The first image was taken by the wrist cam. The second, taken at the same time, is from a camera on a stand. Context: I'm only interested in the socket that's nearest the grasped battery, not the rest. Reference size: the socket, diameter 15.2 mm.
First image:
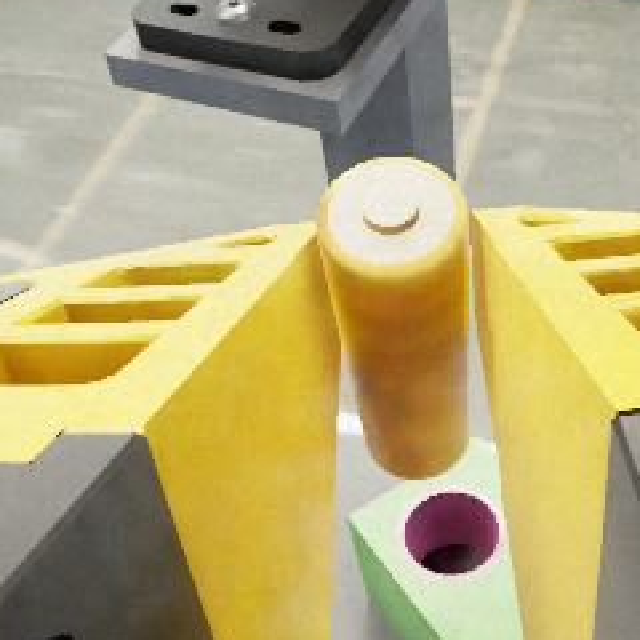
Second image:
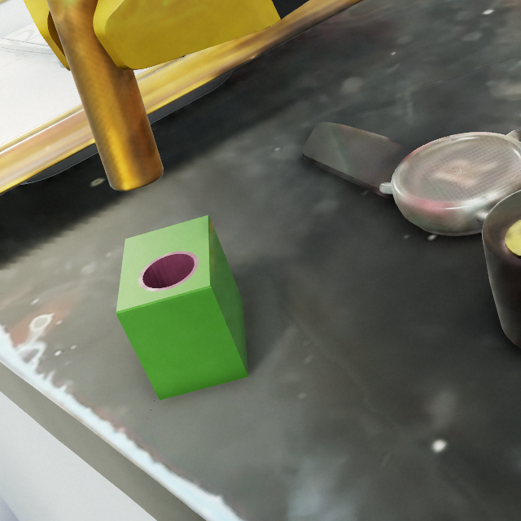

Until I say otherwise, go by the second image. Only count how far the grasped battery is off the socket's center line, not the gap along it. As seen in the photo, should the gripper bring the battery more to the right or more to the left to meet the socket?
It should bring it more to the left.

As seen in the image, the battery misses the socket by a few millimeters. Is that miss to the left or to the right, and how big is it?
To the right, 2 mm

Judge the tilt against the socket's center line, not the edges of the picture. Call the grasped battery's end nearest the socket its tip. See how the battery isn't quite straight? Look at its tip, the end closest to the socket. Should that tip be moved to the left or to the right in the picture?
Right

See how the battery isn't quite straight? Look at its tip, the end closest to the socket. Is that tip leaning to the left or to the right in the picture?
Left

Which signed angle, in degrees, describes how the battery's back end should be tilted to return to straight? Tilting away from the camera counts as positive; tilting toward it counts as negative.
-5°

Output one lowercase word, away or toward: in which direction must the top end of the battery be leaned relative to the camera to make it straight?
toward

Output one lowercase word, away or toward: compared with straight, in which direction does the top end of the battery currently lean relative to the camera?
away

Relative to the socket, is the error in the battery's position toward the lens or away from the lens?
Toward the lens
